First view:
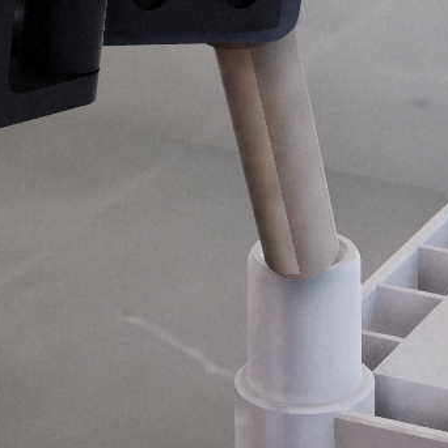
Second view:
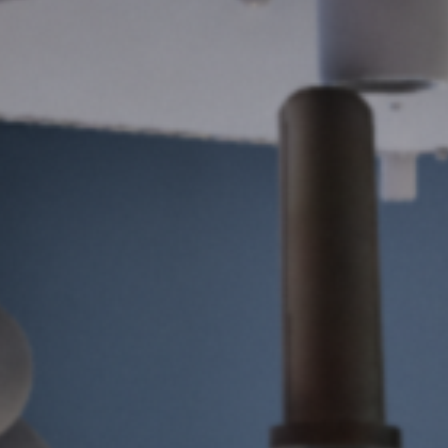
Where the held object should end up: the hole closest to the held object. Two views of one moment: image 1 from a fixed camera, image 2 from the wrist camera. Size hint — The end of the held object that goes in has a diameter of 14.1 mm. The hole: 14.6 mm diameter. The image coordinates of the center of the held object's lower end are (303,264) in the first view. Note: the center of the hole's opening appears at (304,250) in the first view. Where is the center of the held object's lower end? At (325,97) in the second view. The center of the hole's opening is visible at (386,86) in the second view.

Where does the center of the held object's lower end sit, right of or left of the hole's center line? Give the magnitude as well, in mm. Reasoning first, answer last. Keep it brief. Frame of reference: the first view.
Leading end at (303,264), hole at (304,250)
Gap along the axis ≈ 2.1 mm
Pushed straight in, it lands at (303,275)
Its miss has a component of 1.2 px left
Scale that way ≈ 5.62 px/mm
Offset = 1.2 / 5.62 = 0.2 mm
Answer: left, 0.2 mm
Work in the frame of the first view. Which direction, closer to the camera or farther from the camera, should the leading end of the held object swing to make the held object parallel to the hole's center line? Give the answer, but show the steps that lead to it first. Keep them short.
If it were straight, the held object would be seen about 65° from end-on
It's seen about 58° from end-on
Its tail end leans 65 - 58 = 7° closer to the camera, so its leading end points farther from the camera
Answer: closer
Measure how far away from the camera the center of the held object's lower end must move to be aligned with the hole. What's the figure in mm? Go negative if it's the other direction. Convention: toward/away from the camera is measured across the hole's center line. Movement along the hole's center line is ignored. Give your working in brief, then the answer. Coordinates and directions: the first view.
The first view: leading end at (303,264), hole at (304,250)
The second view: leading end at (325,97), hole at (386,86)
Let g be the gap along the axis, d the offset away from the first view's camera, and s the offset to the right in the first view
s ≈ -0.2 mm
In the first view it looks -2.5 mm out along the axis: 0.91 g + 0.42 d = -2.5
In the second view it looks -8.9 mm across the axis (right is positive): 0.86 d - 0.51 s = -8.9
Solving: g = 2.1 mm, d = -10.5 mm
Answer: 10.5
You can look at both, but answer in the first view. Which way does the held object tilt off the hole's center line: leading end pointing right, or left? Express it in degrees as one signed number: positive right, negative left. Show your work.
Leading end at (303,264)
30 mm back along its center line: (270,118)
If it were straight, that would be at (302,106)
The difference has a component of 32.0 px left
At about 5.85 px/mm, that's 32.0 / 5.85 = 5.5 mm
Its tail end leans asin(5.5 / 30) = 11° that way, so its leading end points right
Answer: 11
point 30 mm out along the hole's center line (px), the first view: (304,95)
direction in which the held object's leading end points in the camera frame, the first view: [0.19, 0.84, 0.52]
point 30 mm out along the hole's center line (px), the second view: (389,287)
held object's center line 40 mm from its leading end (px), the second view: (323,372)
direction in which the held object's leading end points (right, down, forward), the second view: [0.00, -0.99, 0.13]
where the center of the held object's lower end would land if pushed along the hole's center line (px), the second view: (324,82)
